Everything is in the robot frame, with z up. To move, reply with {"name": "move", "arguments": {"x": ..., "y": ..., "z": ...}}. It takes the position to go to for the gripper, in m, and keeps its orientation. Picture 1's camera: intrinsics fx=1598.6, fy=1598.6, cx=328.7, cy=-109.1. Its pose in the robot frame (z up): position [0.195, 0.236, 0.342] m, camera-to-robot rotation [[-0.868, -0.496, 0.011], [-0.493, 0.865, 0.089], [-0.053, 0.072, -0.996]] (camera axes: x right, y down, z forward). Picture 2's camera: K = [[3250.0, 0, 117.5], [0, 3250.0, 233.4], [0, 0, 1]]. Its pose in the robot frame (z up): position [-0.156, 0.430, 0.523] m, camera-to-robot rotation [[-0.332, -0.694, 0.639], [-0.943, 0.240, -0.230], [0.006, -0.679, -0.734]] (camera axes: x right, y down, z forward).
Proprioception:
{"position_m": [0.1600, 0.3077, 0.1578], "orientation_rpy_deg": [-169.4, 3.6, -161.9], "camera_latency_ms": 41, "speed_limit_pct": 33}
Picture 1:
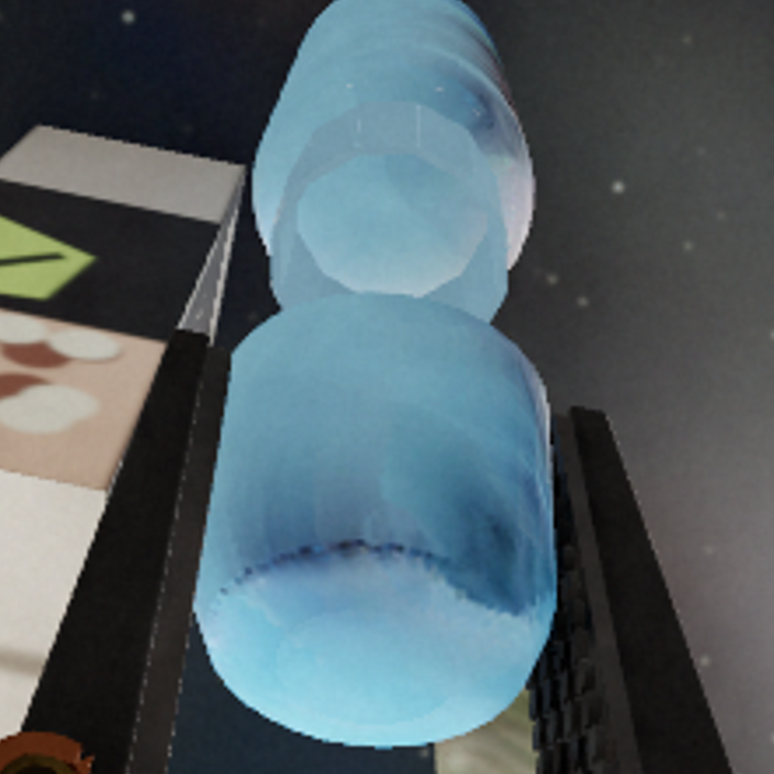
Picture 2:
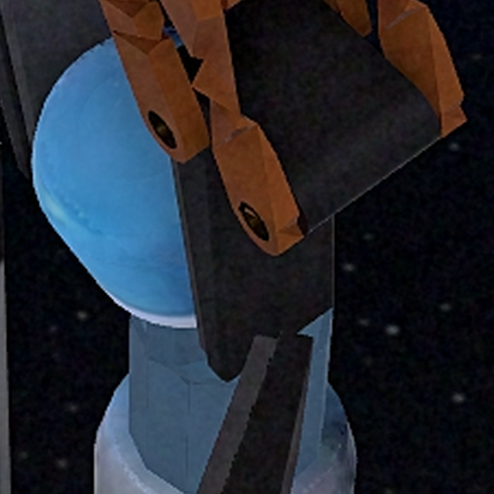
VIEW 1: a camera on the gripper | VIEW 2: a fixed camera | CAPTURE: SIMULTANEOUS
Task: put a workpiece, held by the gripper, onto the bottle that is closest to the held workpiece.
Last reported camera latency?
41 ms
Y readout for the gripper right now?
0.3077
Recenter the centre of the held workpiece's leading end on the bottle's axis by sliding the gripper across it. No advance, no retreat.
{"name": "move", "arguments": {"x": 0.1641, "y": 0.3000, "z": 0.1578}}
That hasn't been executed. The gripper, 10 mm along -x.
{"name": "move", "arguments": {"x": 0.1500, "y": 0.3077, "z": 0.1578}}
